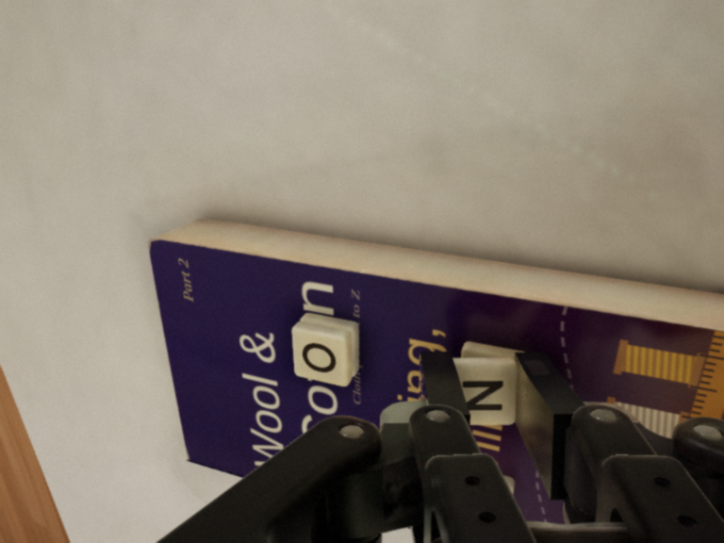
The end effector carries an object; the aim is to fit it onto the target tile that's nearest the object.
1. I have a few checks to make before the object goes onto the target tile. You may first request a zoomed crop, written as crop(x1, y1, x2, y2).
crop(400, 280, 560, 440)
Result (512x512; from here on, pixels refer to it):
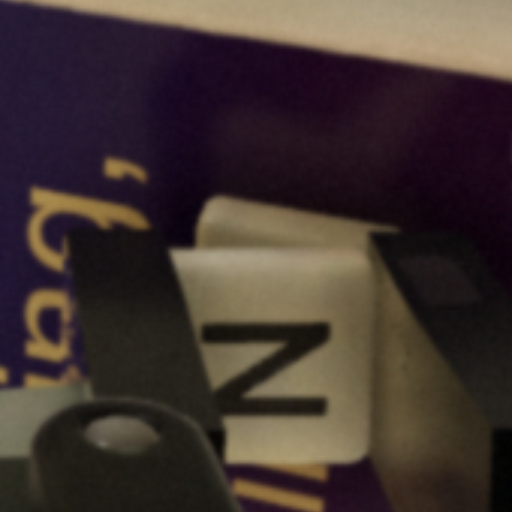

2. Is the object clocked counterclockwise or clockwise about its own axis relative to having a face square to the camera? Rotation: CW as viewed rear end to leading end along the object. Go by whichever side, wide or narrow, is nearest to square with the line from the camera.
Clockwise

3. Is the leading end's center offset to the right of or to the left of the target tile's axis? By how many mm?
Left, 2.4 mm

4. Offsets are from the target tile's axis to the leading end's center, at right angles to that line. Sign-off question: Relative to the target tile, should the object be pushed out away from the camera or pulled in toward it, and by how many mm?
Out away from the camera, 0.9 mm

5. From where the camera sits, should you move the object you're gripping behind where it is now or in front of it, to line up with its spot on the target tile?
Behind

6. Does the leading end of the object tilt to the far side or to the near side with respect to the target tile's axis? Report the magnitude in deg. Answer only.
Far side, 14°

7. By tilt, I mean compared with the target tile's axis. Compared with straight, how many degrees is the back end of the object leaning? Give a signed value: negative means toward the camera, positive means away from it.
-14°

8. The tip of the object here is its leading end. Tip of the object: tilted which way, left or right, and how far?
17° to the left

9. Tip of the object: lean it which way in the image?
Right

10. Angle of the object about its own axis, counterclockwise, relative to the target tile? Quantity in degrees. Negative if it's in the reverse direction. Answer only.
3

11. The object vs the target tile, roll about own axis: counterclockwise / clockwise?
Counterclockwise
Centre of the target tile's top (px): (292, 323)
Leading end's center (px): (256, 346)
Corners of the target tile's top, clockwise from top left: (194, 215), (412, 255), (388, 430), (182, 385)
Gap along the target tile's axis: 6.2 mm
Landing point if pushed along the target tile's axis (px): (268, 307)
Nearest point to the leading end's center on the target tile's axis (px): (280, 362)
